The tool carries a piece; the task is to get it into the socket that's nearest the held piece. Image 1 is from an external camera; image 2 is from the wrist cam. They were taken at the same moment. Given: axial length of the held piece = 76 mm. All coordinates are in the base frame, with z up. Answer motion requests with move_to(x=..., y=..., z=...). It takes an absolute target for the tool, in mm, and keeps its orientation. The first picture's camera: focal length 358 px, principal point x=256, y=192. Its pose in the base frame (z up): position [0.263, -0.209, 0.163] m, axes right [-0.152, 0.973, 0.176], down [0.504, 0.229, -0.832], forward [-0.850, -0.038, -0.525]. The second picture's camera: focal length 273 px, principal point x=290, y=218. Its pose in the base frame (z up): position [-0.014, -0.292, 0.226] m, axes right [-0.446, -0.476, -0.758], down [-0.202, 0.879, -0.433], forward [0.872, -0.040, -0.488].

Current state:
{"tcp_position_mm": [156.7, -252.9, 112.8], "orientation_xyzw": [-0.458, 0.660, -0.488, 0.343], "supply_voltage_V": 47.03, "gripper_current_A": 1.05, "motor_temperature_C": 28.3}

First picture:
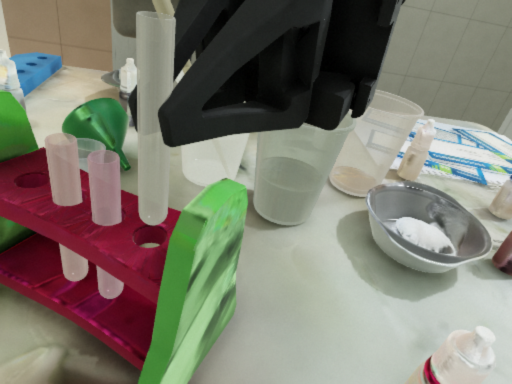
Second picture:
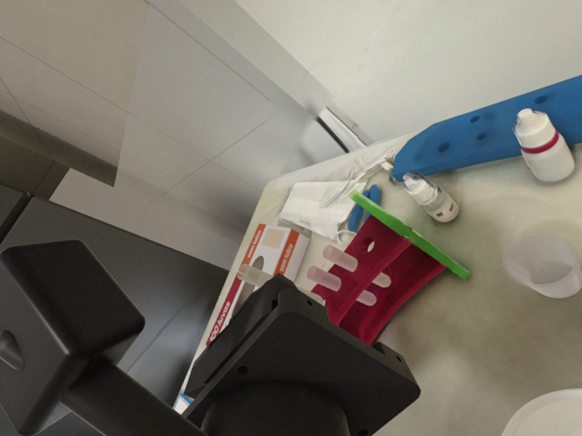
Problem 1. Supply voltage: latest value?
47.03 V
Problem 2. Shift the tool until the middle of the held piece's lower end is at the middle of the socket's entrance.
move_to(x=162.3, y=-251.8, z=110.4)
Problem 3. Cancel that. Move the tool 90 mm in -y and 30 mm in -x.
move_to(x=126.7, y=-342.9, z=112.8)
